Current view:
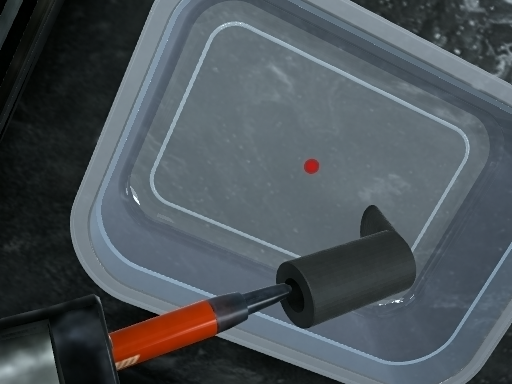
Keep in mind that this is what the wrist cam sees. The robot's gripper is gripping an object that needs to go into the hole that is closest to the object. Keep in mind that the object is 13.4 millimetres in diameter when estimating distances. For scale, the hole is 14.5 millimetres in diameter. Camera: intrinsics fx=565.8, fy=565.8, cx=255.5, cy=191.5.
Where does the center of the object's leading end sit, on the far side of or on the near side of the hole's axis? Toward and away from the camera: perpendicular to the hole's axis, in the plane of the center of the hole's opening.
near side

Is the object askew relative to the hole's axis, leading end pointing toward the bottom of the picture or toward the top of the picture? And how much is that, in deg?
up, 1 degree

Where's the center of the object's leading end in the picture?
(290, 288)

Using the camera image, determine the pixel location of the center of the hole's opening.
(294, 295)

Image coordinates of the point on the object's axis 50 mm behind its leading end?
(174, 330)

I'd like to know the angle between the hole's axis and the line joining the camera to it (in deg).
62 degrees

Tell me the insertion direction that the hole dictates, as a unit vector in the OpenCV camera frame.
[0.86, -0.21, 0.46]

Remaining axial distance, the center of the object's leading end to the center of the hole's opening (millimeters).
2 mm

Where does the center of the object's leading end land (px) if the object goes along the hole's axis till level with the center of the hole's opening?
(295, 286)

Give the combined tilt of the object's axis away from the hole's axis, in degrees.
1 degree
